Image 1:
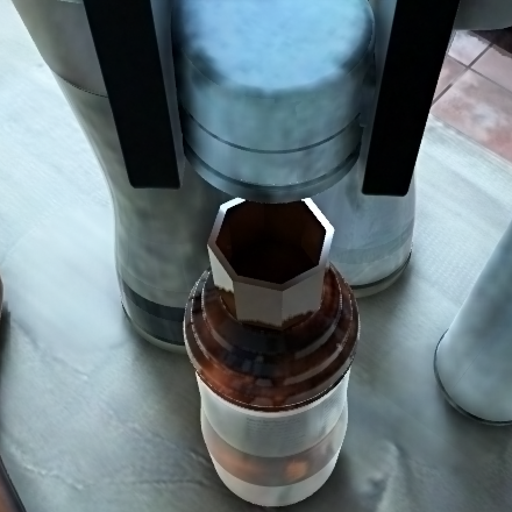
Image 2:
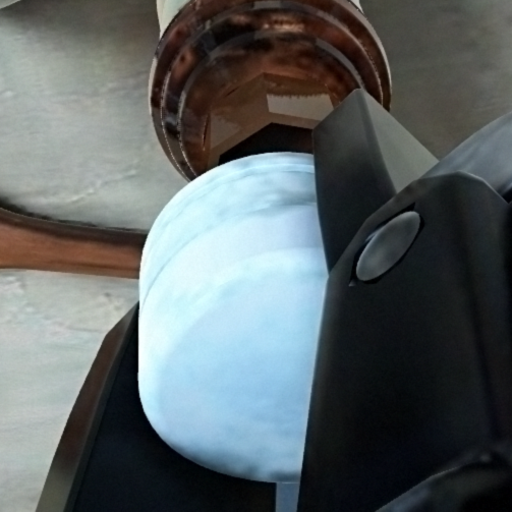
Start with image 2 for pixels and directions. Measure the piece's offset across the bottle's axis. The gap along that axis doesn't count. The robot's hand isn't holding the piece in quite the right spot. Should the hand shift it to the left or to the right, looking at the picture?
It should shift it to the right.
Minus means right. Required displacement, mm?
-2 mm
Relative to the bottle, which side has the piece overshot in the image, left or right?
Left
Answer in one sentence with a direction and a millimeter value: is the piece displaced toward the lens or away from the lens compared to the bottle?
It is displaced 3 mm toward the lens.
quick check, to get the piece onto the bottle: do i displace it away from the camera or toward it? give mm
away from the camera, 3 mm
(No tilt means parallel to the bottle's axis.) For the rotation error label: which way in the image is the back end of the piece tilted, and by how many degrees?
Right, 2°
